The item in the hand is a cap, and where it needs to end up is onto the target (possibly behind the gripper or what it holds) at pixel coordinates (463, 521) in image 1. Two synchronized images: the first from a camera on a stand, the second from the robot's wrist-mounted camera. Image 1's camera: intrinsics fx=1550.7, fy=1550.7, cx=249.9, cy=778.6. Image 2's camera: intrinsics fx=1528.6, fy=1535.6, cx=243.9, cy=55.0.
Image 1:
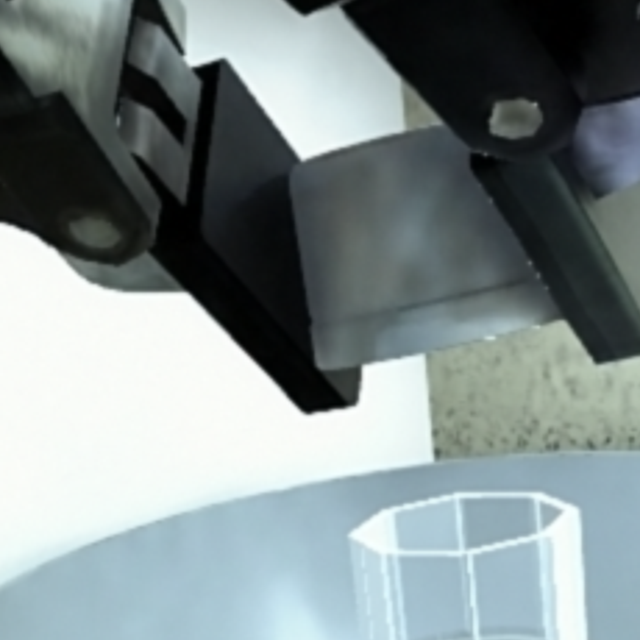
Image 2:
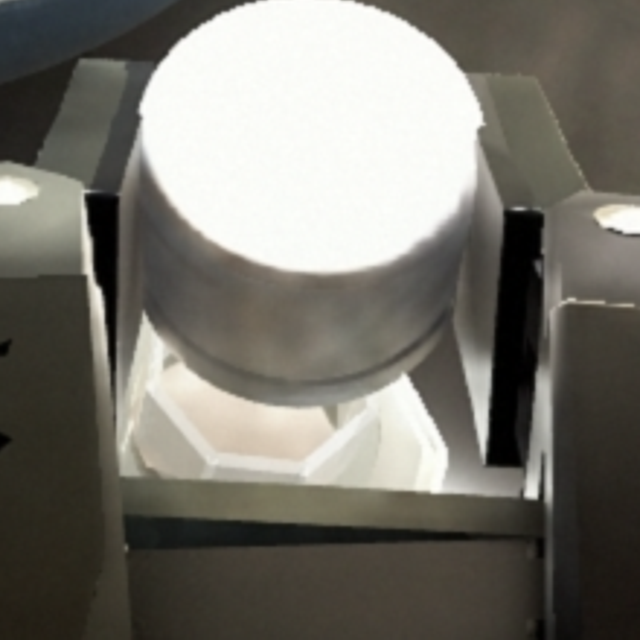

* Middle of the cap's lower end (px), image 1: (456, 338)
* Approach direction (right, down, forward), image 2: [-0.13, 0.54, 0.83]
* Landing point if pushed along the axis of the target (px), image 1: (470, 516)
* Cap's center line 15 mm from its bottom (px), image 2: (306, 171)
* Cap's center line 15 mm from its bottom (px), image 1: (432, 197)
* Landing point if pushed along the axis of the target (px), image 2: (268, 336)
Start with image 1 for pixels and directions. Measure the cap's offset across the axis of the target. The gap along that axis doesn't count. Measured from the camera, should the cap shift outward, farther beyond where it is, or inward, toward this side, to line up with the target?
Inward
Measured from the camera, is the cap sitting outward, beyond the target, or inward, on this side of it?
Outward
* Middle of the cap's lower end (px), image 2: (299, 254)
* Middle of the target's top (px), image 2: (266, 355)
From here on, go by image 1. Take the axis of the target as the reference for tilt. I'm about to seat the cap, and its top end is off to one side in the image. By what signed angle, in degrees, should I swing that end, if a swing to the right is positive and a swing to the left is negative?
5.3°
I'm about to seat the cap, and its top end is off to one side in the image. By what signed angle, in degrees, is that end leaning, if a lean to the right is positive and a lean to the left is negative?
-5.3°
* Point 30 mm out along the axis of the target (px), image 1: (441, 251)
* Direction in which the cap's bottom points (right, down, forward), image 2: [-0.02, 0.59, 0.81]
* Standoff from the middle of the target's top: 20 mm
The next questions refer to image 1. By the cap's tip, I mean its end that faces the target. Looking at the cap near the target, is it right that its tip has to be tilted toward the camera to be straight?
No
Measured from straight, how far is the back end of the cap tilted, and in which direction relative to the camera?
5.1°, away from the camera
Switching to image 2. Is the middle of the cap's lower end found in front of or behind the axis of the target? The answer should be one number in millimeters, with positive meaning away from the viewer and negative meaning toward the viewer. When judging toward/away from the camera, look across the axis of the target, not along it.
2
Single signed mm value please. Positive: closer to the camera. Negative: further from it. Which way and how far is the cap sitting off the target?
-2
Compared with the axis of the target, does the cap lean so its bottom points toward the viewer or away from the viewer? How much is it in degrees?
Toward, 0.9°
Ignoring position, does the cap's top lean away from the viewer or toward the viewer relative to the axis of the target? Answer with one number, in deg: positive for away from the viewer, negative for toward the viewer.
0.9
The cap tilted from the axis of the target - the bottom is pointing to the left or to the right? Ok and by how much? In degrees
Right, 7.3°
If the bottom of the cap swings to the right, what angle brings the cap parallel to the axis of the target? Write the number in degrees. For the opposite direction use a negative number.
-7.3
